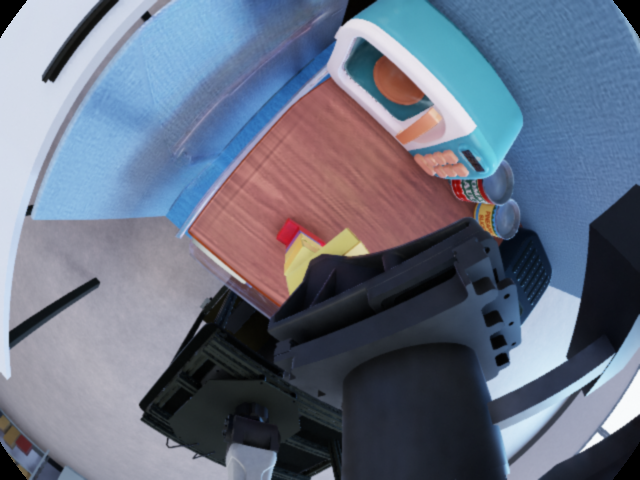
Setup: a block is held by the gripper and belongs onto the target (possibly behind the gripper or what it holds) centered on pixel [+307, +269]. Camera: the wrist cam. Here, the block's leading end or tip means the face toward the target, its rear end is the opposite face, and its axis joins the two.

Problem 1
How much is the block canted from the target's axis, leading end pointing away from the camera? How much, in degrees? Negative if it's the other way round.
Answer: -11
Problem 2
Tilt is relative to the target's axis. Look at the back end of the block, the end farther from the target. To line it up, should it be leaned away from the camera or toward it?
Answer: Toward it
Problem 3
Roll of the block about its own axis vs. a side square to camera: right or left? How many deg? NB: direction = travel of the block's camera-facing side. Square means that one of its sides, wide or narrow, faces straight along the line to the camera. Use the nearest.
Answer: left, 12 deg
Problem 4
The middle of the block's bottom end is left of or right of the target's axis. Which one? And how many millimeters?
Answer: right, 16 mm
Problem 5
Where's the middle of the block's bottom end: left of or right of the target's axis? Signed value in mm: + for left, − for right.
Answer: -16
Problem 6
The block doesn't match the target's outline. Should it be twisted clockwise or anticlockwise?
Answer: anticlockwise
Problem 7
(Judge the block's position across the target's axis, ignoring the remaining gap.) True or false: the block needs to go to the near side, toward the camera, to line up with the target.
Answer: False
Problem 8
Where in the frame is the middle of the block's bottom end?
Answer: (326, 264)
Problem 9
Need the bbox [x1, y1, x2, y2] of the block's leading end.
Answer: [284, 226, 367, 298]
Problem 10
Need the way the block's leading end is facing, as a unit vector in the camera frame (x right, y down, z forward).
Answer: [-0.22, -0.37, 0.90]
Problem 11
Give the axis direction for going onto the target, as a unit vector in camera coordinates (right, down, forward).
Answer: [-0.13, -0.20, 0.97]
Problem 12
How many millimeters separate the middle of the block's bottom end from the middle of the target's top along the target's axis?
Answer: Can't tell exactly from this far: probably 0 to 16 mm. A closer look would help.
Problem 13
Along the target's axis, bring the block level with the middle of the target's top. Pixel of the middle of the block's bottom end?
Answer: (324, 260)
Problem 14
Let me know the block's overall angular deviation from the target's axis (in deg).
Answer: 11 deg
